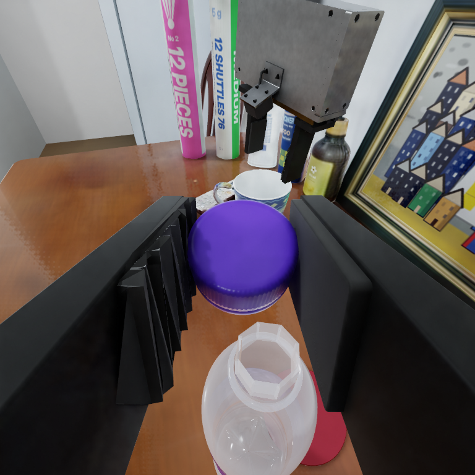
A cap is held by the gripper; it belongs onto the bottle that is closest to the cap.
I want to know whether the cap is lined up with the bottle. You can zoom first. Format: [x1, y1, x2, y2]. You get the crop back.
[140, 220, 370, 450]
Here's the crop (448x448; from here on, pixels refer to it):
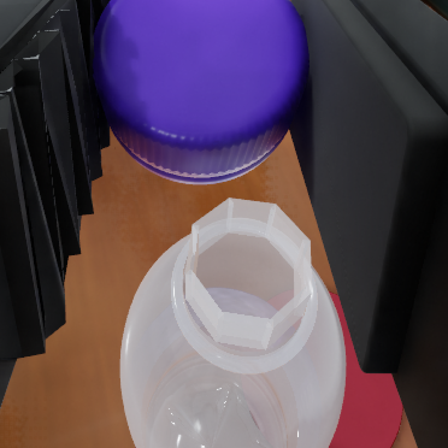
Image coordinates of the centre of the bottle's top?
(249, 256)
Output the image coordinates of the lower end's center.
(199, 93)
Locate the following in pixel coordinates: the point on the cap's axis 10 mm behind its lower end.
(199, 62)
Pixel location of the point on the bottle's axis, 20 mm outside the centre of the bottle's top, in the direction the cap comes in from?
(260, 203)
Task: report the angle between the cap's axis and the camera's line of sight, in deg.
26 degrees
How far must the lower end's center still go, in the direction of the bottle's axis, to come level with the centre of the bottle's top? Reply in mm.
33 mm
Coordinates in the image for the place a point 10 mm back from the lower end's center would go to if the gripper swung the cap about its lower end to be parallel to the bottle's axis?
(200, 48)
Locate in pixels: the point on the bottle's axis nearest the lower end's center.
(269, 156)
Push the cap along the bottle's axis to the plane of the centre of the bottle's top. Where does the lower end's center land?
(196, 198)
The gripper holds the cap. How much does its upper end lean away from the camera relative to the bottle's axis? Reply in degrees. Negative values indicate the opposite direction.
-14
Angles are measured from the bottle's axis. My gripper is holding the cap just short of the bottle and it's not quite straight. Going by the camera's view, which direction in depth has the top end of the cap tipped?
Toward the camera
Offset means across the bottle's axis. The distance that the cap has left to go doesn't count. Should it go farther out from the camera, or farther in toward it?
Farther in toward the camera, 10 mm.
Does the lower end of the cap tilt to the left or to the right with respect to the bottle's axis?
Left
